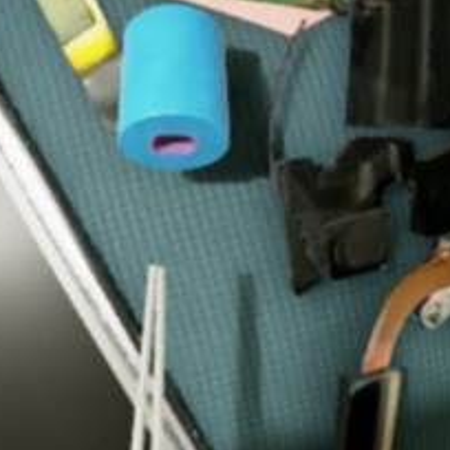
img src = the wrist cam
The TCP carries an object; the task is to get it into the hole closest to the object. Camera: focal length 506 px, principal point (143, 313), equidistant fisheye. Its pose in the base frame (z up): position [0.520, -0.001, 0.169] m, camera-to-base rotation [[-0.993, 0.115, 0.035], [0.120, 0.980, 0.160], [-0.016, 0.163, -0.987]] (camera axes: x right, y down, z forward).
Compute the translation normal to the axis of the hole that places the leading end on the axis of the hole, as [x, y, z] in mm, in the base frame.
[-3.4, 1.7, -3.1]

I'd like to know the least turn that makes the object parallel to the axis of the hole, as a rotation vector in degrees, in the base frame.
[7, -2, 1]

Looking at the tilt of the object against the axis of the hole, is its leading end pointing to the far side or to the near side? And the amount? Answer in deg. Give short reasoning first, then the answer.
If it were straight, the object would be seen about 73° from end-on
It's seen about 80° from end-on
Its rear end leans 80 - 73 = 7° to the far side, so its leading end points to the near side
=> 7° to the near side

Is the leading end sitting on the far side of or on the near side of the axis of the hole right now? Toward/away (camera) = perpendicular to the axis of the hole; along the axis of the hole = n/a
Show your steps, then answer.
Leading end at (157, 266), hole at (173, 144)
Gap along the axis ≈ 33.8 mm
Pushed straight in, it lands at (159, 137)
Its miss has a component of 7.1 px to the near side
Scale that way ≈ 2.04 px/mm
Offset = 7.1 / 2.04 = 3.5 mm
=> Near side

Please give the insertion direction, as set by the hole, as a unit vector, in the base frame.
[-0.13, -0.92, -0.36]

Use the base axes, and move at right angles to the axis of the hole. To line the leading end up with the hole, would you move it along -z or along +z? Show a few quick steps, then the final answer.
Move right ≈ 3.5 mm, along [-0.99, 0.13, 0.03]
Move to the far side ≈ 3.5 mm, along [0.02, 0.36, -0.93]
z: 3.5 × 0.03 + 3.5 × -0.93 = -3.2 mm
=> -z

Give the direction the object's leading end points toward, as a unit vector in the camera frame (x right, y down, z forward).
[0.05, -1.00, 0.08]

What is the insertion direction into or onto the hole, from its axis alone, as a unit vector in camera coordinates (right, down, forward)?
[0.03, -0.98, 0.21]

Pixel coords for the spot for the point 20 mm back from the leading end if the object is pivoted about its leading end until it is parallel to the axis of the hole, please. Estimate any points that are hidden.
(155, 355)
